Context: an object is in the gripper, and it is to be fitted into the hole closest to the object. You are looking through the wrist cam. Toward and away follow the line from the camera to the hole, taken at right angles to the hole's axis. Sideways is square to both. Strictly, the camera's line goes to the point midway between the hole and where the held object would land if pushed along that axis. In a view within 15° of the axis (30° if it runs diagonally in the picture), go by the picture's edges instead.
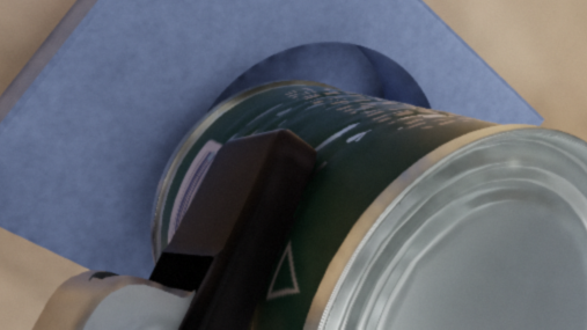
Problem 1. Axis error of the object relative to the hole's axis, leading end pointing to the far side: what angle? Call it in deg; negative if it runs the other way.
+2
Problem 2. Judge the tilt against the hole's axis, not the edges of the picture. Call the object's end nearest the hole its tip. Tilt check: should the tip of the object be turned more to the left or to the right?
right
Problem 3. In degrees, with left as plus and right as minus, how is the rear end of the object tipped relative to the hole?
-11°
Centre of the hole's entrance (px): (321, 175)
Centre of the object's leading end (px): (286, 212)
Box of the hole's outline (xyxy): [183, 42, 438, 296]
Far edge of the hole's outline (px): (385, 259)
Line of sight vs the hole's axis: 31°
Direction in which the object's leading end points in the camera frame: [-0.50, -0.09, 0.86]
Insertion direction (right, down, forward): [-0.38, -0.25, 0.89]
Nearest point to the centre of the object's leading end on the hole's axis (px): (332, 186)
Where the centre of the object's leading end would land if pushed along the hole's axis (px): (277, 199)
